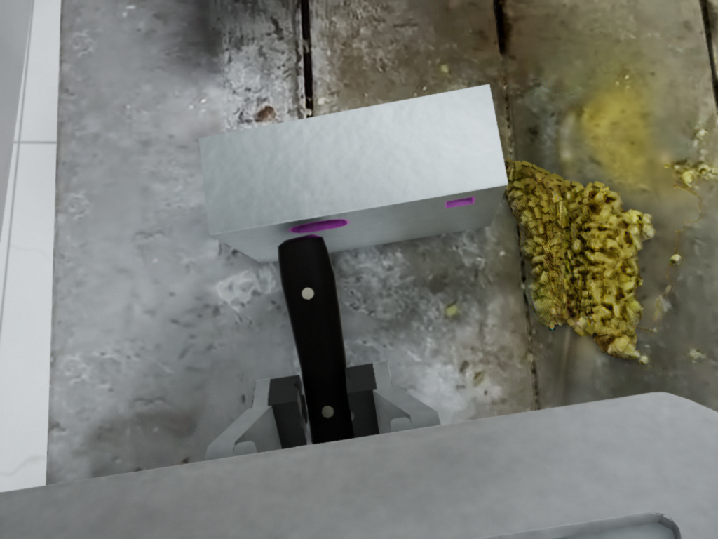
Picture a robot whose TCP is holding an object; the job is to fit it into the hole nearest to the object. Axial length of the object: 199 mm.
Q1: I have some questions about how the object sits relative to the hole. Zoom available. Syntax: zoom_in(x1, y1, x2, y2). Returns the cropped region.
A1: zoom_in(160, 160, 410, 410)
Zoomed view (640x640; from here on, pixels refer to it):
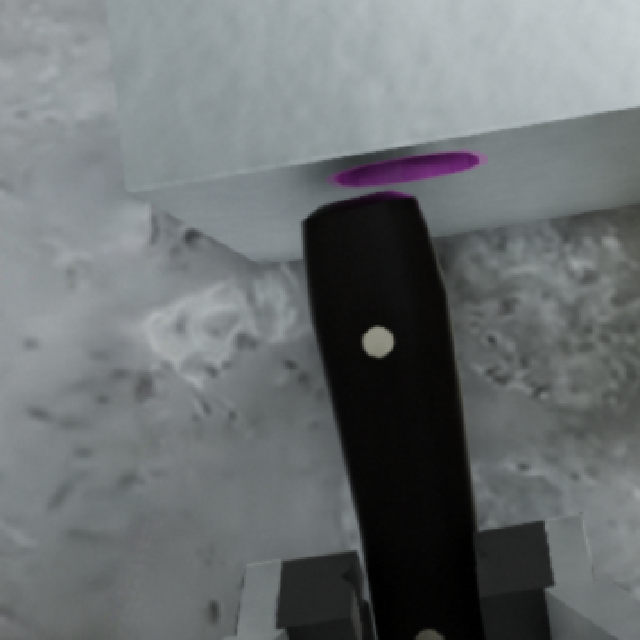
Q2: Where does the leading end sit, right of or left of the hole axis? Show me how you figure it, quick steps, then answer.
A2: Leading end at [362, 195], hole at [407, 170]
Gap along the axis ≈ 2.5 mm
Pushed straight in, it lands at [359, 176]
Its miss has a component of 48.2 px left
Scale that way ≈ 7.49 px/mm
Offset = 48.2 / 7.49 = 6.4 mm
Answer: Left
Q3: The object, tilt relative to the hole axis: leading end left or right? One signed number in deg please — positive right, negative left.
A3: -1
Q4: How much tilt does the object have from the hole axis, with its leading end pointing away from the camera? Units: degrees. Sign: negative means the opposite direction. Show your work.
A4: If it were straight, the object would be seen about 77° from end-on
It's seen about 87° from end-on
Its back end leans 87 - 77 = 10° away from the camera, so its leading end points towards the camera
Answer: -10
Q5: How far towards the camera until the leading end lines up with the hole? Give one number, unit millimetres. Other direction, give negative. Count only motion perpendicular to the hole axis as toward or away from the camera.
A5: +0.3
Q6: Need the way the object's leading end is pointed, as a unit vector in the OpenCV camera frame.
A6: [-0.15, -0.99, -0.02]
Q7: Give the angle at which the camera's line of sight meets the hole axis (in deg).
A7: 76°
